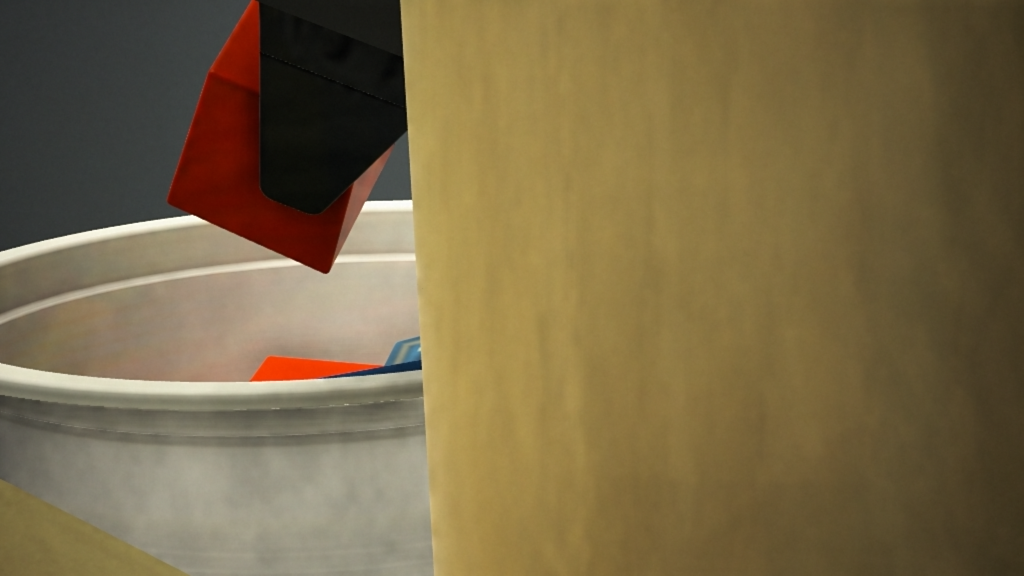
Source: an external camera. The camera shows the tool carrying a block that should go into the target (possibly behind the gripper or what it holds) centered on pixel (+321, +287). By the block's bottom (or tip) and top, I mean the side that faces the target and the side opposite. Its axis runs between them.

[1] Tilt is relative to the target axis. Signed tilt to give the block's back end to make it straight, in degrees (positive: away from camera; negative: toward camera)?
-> +27°

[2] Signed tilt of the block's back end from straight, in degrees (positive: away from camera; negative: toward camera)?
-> -27°

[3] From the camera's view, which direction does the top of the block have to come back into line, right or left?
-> Left

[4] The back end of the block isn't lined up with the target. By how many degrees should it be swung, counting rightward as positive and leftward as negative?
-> -21°

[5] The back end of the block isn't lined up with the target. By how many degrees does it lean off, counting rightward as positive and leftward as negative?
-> +21°

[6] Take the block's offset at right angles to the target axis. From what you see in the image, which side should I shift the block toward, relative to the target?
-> The right
